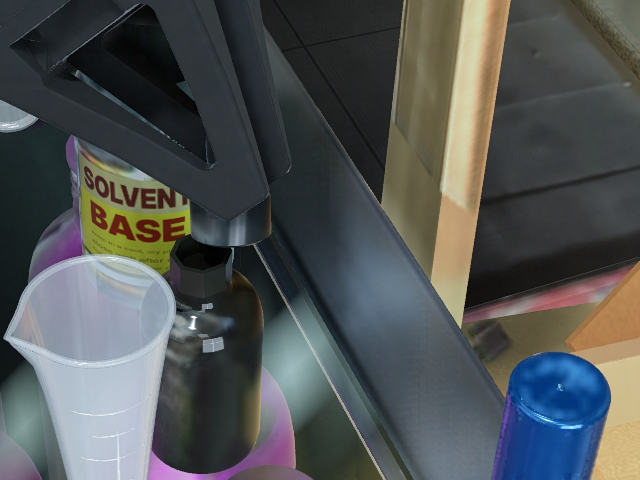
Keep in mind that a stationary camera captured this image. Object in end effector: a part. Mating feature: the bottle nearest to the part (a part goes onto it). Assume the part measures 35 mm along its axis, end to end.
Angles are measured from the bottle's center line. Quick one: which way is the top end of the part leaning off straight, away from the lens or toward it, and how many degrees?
Away from the lens, 23°
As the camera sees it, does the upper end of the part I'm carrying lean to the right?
No
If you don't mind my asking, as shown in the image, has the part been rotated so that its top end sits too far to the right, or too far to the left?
Its top end sits 2° too far to the left.
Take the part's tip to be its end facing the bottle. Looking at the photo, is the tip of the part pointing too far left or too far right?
It's pointing too far right.
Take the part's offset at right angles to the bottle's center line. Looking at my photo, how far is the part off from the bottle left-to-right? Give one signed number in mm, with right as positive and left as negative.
+8 mm
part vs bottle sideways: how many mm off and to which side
8 mm, right
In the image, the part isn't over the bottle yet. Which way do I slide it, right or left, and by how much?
Left, 8 mm
